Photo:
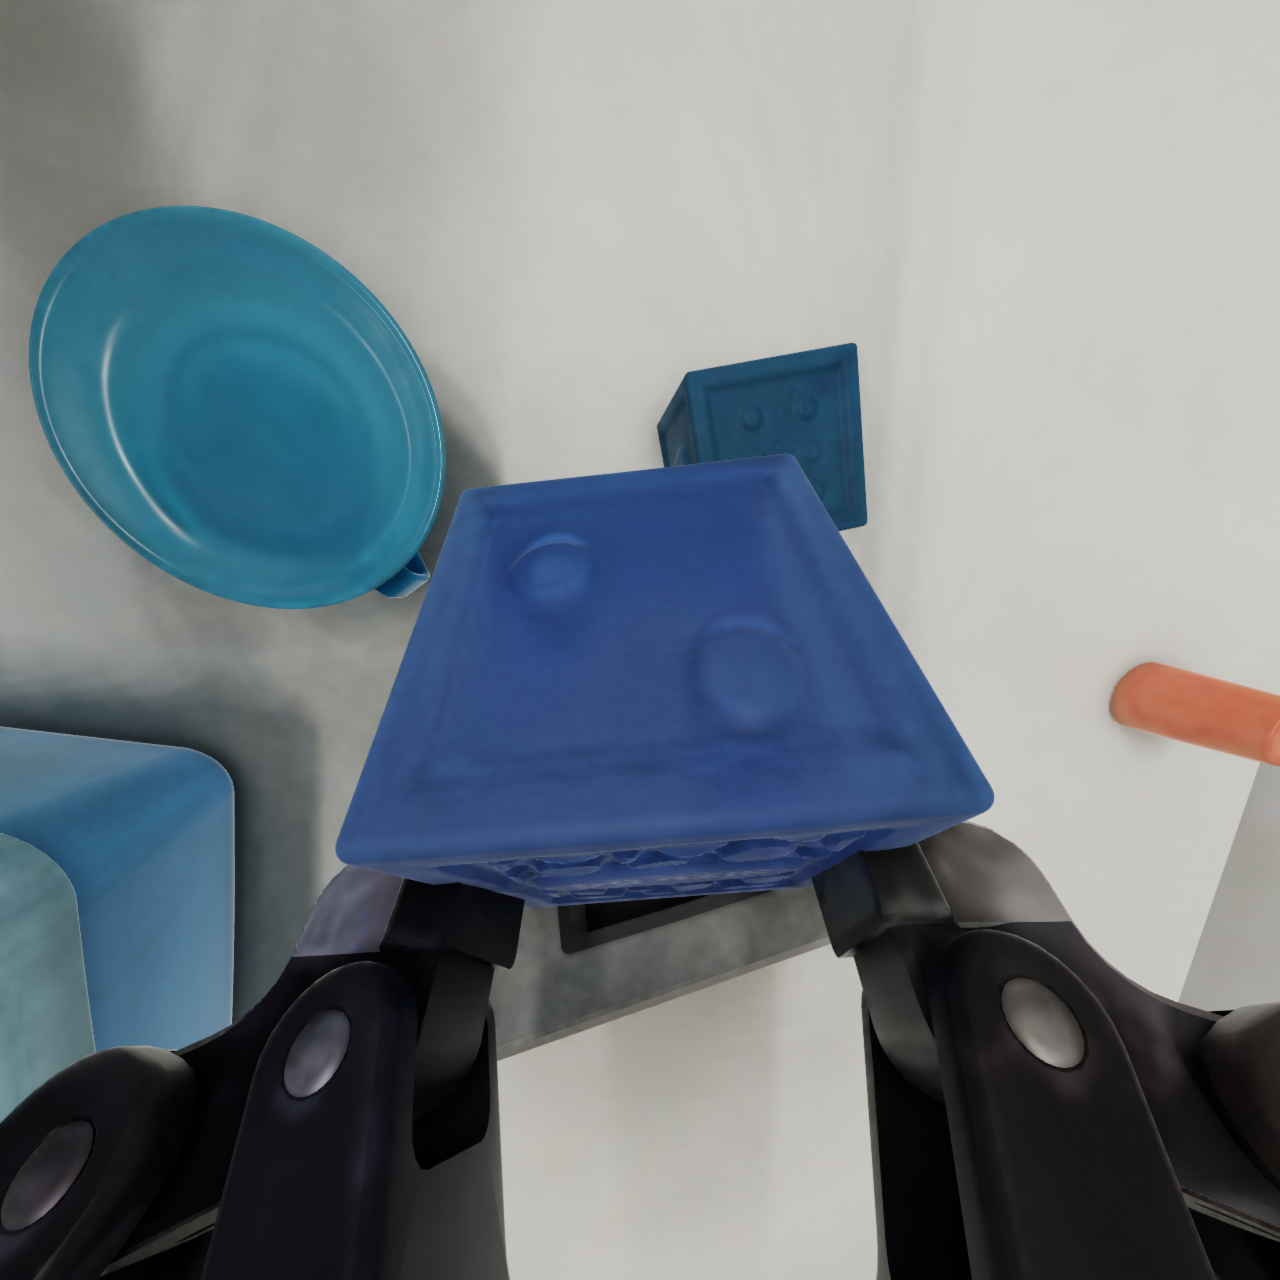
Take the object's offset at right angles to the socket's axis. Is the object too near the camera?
Yes
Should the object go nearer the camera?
No
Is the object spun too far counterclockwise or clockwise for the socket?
Clockwise
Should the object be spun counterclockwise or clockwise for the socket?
Counterclockwise
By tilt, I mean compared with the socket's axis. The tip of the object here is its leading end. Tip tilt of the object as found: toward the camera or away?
As found, the tip is tilted 6° away from the camera.
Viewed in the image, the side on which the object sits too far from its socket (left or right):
Right
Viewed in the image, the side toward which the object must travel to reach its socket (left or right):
Left
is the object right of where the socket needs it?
yes
